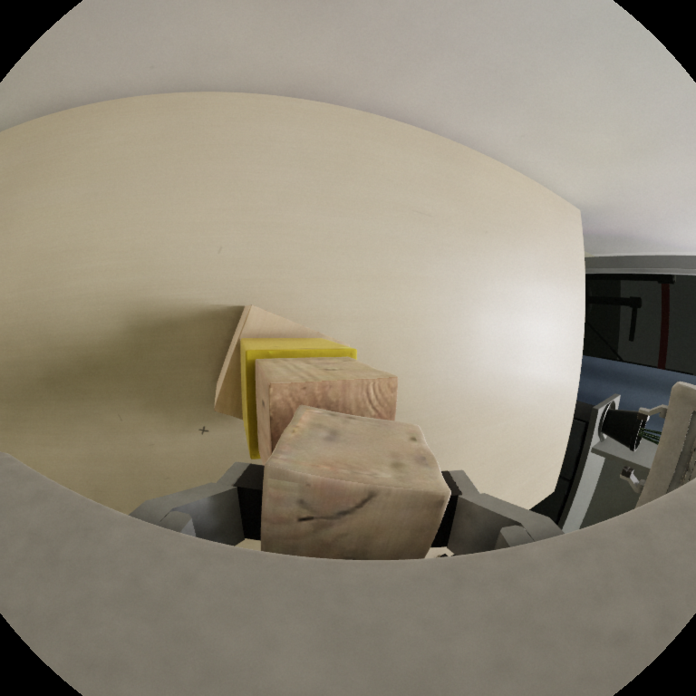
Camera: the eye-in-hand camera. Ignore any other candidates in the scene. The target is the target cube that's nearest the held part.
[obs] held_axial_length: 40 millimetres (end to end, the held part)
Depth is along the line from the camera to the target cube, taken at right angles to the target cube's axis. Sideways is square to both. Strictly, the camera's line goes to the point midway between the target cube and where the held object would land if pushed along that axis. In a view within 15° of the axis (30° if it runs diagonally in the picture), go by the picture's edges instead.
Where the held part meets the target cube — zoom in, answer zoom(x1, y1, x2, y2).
zoom(200, 280, 490, 570)
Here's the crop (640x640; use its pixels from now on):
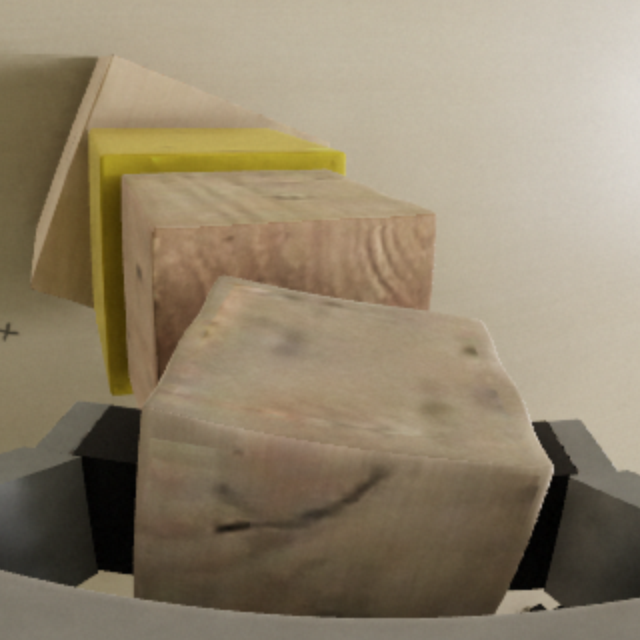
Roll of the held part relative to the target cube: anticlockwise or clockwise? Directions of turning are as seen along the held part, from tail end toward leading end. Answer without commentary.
Clockwise
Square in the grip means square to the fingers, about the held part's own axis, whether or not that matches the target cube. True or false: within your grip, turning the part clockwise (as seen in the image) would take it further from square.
True
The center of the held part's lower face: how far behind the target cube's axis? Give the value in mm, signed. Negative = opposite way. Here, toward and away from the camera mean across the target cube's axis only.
3.2
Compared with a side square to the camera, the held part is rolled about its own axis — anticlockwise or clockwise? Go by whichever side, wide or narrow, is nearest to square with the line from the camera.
Clockwise
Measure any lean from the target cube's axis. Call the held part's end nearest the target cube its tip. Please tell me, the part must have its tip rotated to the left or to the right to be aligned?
To the left.
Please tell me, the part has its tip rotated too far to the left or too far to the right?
Too far to the right.
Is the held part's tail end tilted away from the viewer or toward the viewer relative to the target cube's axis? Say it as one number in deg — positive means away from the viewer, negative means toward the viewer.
-15
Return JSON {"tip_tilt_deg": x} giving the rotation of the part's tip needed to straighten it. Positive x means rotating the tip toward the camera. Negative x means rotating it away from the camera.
{"tip_tilt_deg": 15}
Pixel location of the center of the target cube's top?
(302,361)
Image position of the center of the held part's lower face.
(329,412)
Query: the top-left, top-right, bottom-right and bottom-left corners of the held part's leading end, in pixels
(219,272), (483,316), (424,523), (193,487)
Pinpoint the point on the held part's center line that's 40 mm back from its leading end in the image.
(318,594)
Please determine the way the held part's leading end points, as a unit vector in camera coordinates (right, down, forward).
[0.03, -0.13, 0.99]
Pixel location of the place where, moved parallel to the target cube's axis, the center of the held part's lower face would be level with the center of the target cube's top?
(303,381)
